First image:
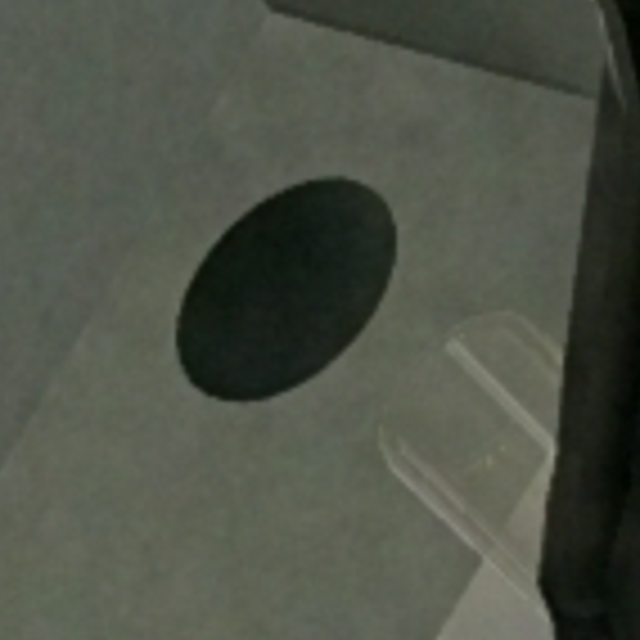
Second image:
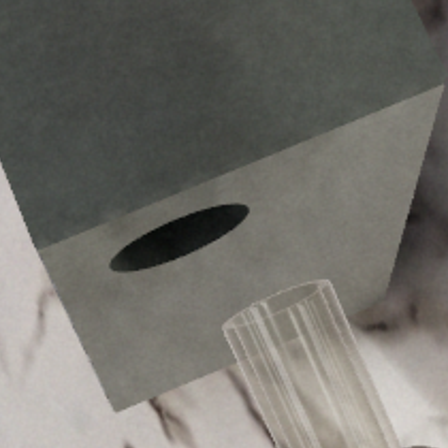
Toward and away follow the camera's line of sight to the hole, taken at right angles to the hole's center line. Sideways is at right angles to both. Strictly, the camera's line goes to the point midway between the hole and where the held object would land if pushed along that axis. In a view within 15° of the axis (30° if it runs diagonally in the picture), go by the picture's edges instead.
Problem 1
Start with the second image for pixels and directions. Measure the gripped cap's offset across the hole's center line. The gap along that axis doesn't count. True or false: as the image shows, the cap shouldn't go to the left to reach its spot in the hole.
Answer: False
